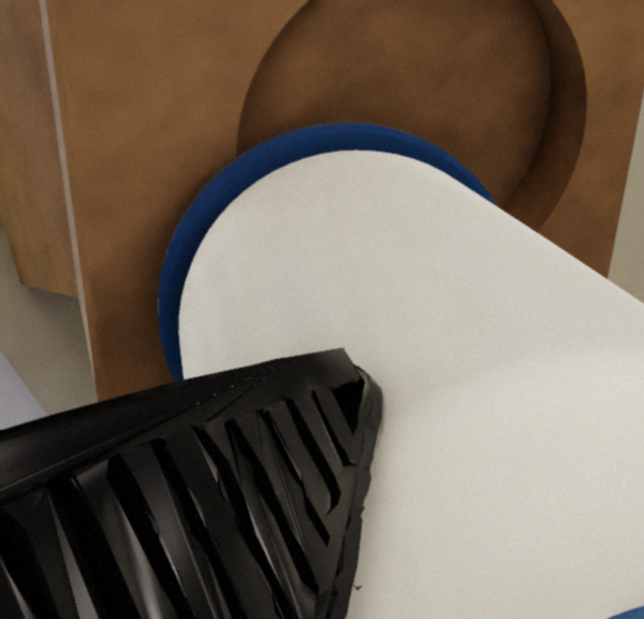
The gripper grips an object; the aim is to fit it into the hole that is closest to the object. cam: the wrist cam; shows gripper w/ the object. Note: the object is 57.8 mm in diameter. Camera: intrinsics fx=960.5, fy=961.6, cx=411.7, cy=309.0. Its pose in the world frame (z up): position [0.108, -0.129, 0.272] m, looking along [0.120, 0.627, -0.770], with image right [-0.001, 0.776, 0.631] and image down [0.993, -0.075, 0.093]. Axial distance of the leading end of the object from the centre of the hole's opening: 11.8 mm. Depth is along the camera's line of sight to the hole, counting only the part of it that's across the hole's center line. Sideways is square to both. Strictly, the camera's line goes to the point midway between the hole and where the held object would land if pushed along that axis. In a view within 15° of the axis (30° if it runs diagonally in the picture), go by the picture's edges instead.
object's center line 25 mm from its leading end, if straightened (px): (397,391)
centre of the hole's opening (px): (421,145)
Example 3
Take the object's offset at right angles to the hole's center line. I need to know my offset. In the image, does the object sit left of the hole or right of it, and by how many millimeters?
Left of it, 25.9 mm
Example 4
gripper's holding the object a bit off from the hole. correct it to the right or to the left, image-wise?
to the right
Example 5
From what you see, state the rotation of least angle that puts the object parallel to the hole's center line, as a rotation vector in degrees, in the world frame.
[-7, 10, 6]
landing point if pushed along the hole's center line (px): (322,268)
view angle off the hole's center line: 31°
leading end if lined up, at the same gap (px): (450,172)
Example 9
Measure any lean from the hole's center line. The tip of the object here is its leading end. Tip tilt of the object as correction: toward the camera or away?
As correction, the tip should be tilted 14° toward the camera.
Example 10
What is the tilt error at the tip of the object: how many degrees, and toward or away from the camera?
14° away from the camera
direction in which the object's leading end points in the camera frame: [-0.26, -0.32, 0.91]
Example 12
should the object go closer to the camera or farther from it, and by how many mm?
closer to the camera, 6.8 mm
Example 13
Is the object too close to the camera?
No.
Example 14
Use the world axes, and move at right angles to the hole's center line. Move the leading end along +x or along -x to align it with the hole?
-x
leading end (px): (343,302)
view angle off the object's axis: 22°
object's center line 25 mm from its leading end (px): (378,360)
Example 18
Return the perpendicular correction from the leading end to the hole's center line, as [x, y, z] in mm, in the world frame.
[-20.6, 11.5, 12.7]
